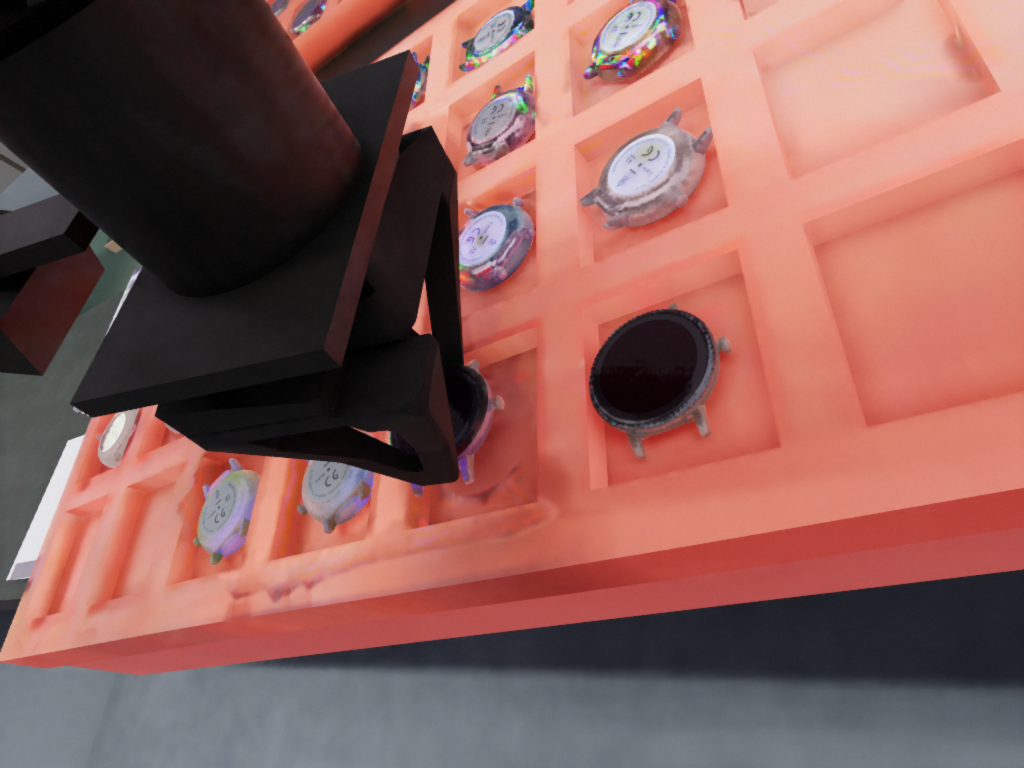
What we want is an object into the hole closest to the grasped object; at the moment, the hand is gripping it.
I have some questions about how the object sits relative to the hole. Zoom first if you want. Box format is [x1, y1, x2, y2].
[310, 260, 670, 620]
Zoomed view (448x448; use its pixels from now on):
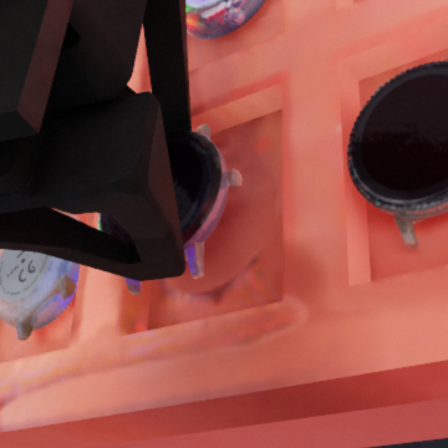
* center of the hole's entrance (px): (202, 208)
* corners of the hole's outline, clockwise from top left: (140, 136), (284, 80), (283, 301), (118, 339)
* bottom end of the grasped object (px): (176, 210)
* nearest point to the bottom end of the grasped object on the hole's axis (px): (195, 203)
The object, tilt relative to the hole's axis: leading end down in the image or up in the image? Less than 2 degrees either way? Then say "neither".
down
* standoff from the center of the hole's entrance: 3.2 mm
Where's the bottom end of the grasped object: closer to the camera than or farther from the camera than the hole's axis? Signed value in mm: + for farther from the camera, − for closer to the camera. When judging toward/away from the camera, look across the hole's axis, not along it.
+5.4
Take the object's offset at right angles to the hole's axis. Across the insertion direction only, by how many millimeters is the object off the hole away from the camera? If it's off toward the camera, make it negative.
+5.4 mm
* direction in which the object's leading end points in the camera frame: [0.52, 0.50, 0.69]
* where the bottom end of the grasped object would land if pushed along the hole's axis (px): (183, 214)
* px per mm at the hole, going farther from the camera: 2.4
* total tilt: 5 degrees
